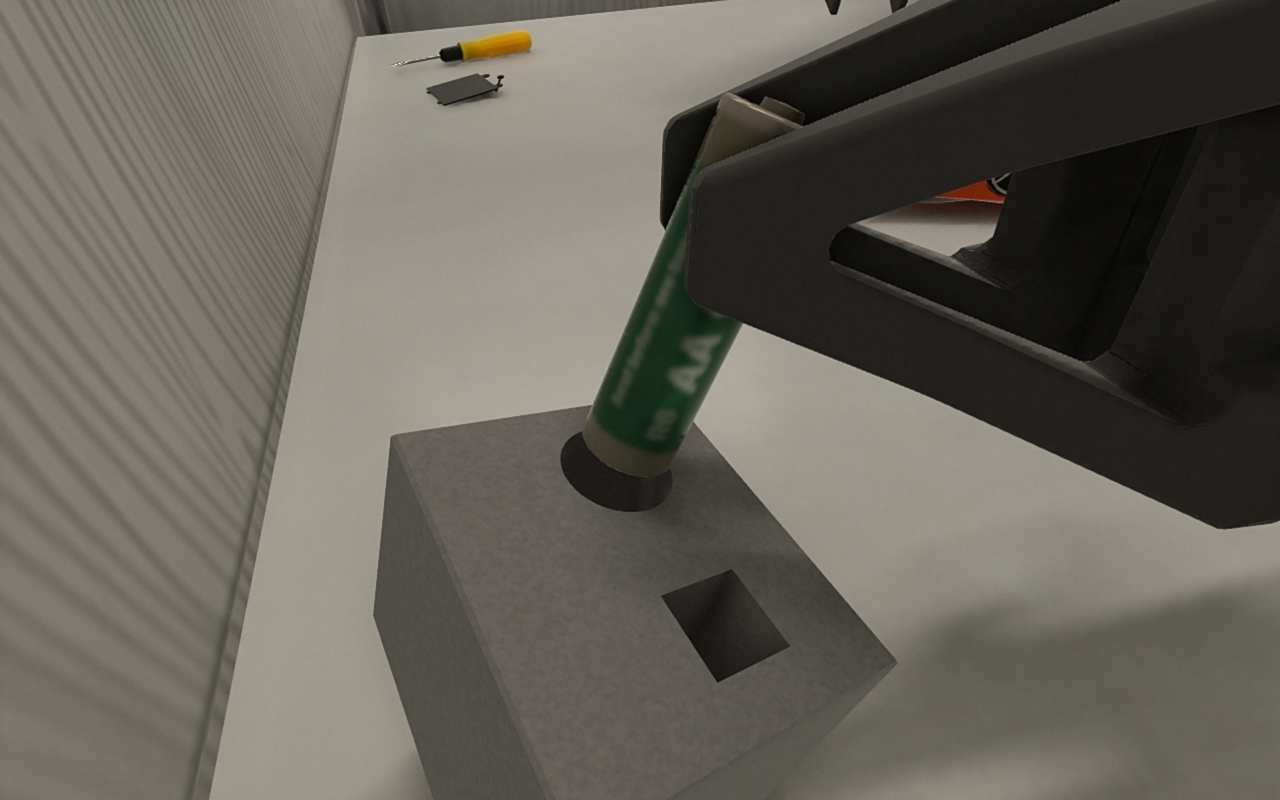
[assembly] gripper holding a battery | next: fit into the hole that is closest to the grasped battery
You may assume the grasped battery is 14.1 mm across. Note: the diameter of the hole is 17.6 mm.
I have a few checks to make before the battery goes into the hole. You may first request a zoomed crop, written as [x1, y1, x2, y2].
[470, 290, 790, 610]
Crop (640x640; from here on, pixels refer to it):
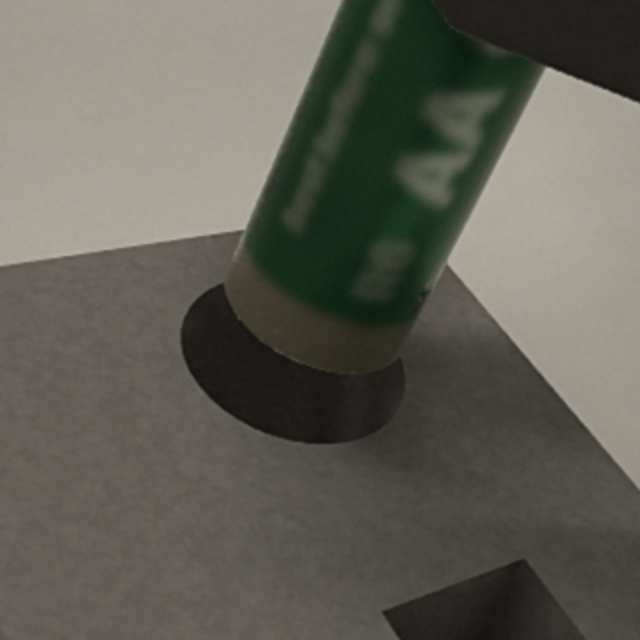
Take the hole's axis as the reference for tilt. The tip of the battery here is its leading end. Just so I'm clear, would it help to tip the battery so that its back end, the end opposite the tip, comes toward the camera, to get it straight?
Yes
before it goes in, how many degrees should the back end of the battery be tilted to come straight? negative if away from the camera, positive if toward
+9°
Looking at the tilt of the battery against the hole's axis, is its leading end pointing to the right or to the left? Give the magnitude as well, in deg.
Left, 3°
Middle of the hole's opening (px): [294, 354]
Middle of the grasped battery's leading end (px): [310, 319]
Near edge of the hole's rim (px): [264, 433]
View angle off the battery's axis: 59°
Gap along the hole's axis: 3.7 mm
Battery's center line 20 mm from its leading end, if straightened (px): [396, 98]
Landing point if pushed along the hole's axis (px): [296, 354]
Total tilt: 9°
